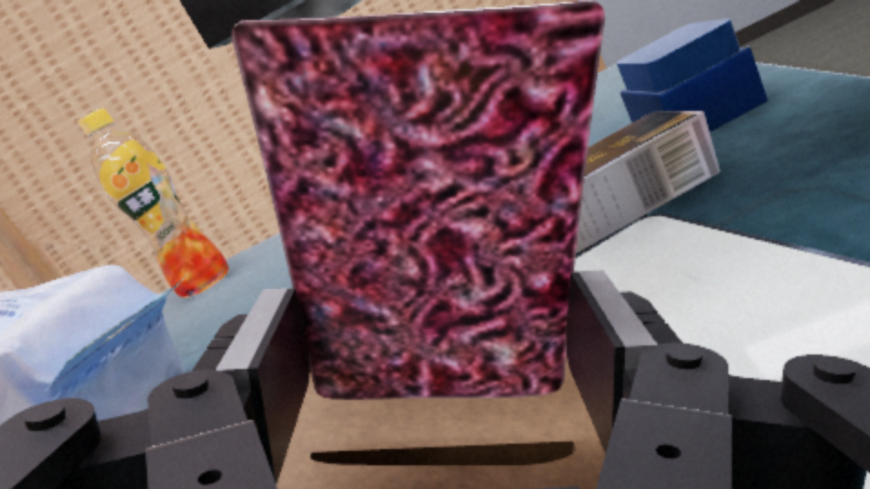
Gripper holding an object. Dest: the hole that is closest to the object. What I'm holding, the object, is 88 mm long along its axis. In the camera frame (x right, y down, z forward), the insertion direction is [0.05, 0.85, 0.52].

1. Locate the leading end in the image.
(439, 396)

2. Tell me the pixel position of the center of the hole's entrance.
(442, 457)

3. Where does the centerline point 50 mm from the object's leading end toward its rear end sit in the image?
(429, 218)

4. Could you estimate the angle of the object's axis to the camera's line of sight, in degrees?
40°

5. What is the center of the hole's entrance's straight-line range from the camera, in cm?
16.0 cm

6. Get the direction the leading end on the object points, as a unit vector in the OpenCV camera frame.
[0.04, 0.77, 0.63]

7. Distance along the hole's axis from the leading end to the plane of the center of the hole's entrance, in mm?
10.4 mm

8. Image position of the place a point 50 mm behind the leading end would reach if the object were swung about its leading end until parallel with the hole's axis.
(426, 199)

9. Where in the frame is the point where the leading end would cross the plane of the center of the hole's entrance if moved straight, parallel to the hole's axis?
(441, 429)

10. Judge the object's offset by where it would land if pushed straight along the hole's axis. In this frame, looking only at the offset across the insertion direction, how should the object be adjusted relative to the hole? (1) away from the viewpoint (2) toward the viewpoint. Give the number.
2

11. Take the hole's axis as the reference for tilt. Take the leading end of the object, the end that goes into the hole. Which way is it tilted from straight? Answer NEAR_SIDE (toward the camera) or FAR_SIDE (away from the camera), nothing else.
FAR_SIDE
